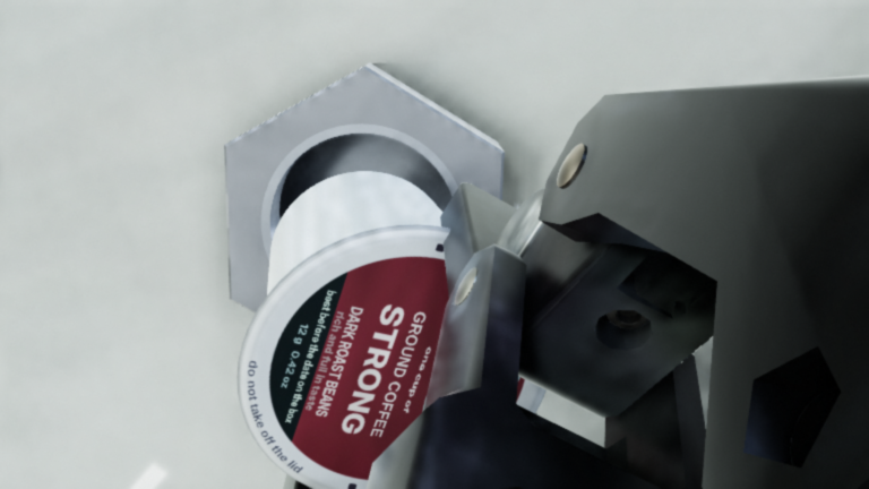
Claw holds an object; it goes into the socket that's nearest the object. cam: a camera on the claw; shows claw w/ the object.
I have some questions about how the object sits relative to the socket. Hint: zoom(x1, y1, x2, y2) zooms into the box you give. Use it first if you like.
zoom(200, 100, 550, 450)
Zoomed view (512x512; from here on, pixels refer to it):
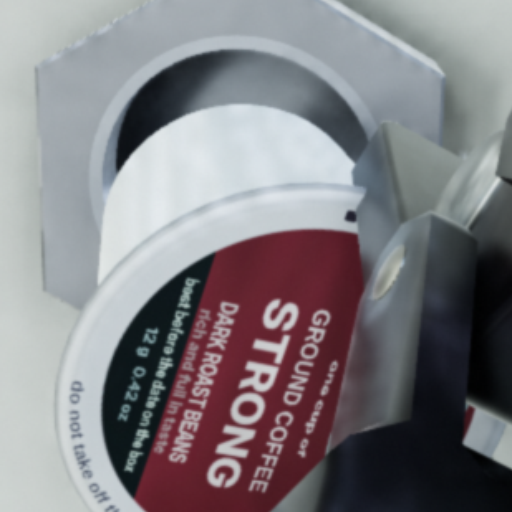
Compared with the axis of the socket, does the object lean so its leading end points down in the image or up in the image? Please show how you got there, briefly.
Leading end at (235, 223)
30 mm back along its center line: (273, 332)
If it were straight, that would be at (218, 291)
The difference has a component of 44.8 px down in the image
At about 8.17 px/mm, that's 44.8 / 8.17 = 5.5 mm
Its tail end leans asin(5.5 / 30) = 11° that way, so its leading end points up in the image
So: Up
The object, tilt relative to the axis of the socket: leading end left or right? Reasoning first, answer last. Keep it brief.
Leading end at (235, 223)
30 mm back along its center line: (273, 332)
If it were straight, that would be at (218, 291)
The difference has a component of 54.2 px right
At about 8.67 px/mm, that's 54.2 / 8.67 = 6.3 mm
Its tail end leans asin(6.3 / 30) = 12° that way, so its leading end points left
So: Left
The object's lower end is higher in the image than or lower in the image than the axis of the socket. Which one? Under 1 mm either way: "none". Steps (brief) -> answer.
Leading end at (235, 223), socket at (240, 186)
Gap along the axis ≈ 6.6 mm
Pushed straight in, it lands at (238, 211)
Its miss has a component of 25.0 px down in the image
Scale that way ≈ 6.76 px/mm
Offset = 25.0 / 6.76 = 3.7 mm
So: Lower
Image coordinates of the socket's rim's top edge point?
(237, 48)
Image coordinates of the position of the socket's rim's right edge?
(378, 186)
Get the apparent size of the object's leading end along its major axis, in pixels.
259 px
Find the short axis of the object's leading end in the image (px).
232 px
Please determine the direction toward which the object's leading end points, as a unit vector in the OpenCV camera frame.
[-0.23, -0.42, 0.88]
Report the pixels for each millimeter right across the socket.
7.0
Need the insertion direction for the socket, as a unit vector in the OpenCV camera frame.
[-0.02, -0.25, 0.97]
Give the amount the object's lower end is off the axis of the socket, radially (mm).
3.7 mm
